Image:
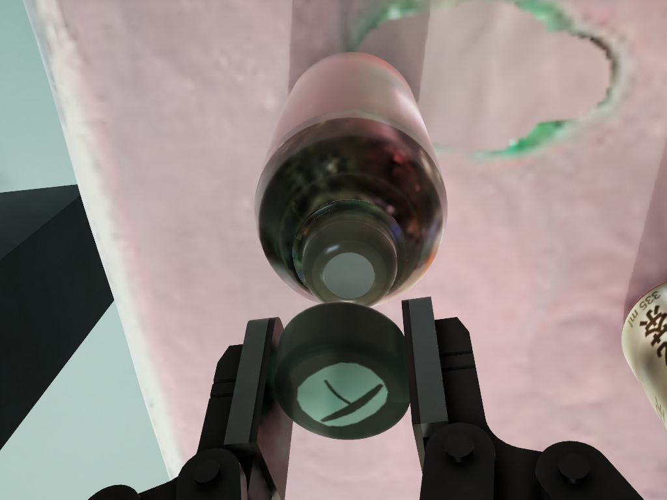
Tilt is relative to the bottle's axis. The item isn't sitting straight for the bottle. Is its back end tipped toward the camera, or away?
Away
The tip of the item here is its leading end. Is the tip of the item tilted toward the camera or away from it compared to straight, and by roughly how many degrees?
Toward the camera, 9.7°
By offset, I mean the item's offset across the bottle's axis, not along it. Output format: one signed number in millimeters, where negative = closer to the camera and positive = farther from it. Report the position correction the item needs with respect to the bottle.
-4
